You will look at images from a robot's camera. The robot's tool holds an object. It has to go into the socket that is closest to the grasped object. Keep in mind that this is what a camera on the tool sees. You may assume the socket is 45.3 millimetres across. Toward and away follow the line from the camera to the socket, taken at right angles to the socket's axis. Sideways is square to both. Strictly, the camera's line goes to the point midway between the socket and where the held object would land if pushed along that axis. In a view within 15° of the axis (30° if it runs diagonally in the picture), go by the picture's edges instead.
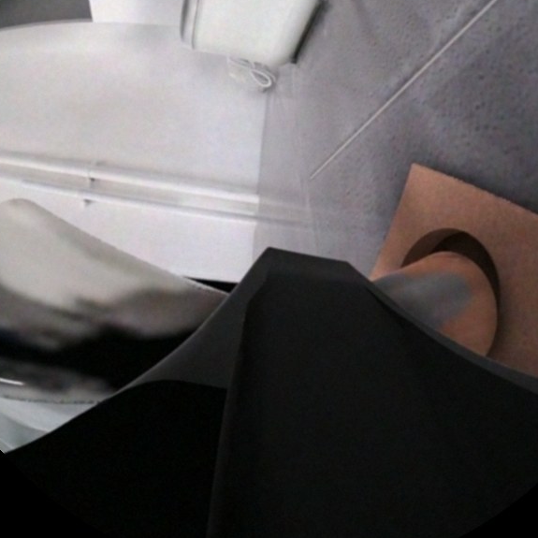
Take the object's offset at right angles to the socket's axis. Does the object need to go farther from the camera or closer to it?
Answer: Farther from the camera, by 1.3 mm.
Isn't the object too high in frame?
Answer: No
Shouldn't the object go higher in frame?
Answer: Yes
